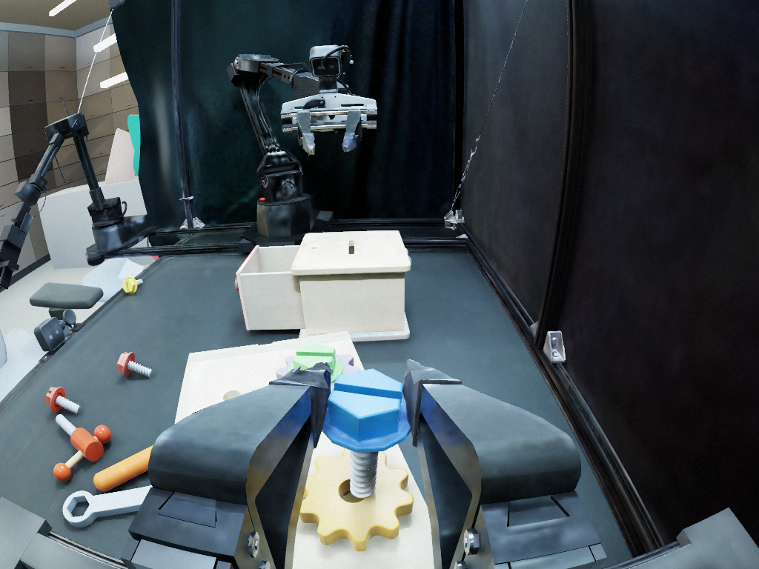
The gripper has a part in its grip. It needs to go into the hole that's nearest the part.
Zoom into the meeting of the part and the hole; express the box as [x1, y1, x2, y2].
[320, 420, 420, 520]
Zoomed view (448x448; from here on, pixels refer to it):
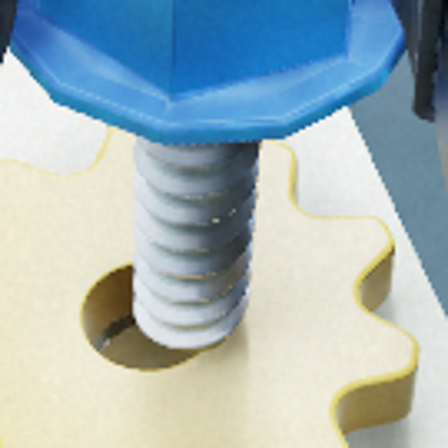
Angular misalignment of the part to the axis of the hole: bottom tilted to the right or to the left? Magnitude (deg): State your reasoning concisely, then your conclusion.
Bottom at (190, 308)
30 mm back along its center line: (197, 116)
If it were straight, that would be at (177, 121)
The difference has a component of 20.9 px to the right
At about 11.47 px/mm, that's 20.9 / 11.47 = 1.8 mm
Its upper end leans asin(1.8 / 30) = 3° that way, so its bottom points to the left
So: 3° left
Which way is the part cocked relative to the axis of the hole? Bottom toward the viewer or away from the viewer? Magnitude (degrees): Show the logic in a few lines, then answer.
Bottom at (190, 308)
30 mm back along its center line: (197, 116)
If it were straight, that would be at (177, 121)
The difference has a component of 4.0 px away from the viewer
At about 8.48 px/mm, that's 4.0 / 8.48 = 0.5 mm
Its upper end leans asin(0.5 / 30) = 1° that way, so its bottom points toward the viewer
So: 1° toward
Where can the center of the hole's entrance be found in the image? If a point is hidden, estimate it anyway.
(149, 314)
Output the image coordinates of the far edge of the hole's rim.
(145, 261)
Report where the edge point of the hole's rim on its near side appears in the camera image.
(153, 370)
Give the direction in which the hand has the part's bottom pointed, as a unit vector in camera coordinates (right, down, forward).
[-0.05, 0.91, 0.40]
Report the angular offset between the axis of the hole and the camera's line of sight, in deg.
34
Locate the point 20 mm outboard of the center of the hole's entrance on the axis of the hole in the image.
(137, 197)
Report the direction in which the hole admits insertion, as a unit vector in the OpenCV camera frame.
[0.01, 0.91, 0.42]
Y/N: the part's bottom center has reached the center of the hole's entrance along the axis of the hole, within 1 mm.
Yes
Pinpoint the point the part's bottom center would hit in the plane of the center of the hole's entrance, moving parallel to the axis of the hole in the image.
(191, 313)
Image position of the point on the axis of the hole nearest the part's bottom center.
(148, 310)
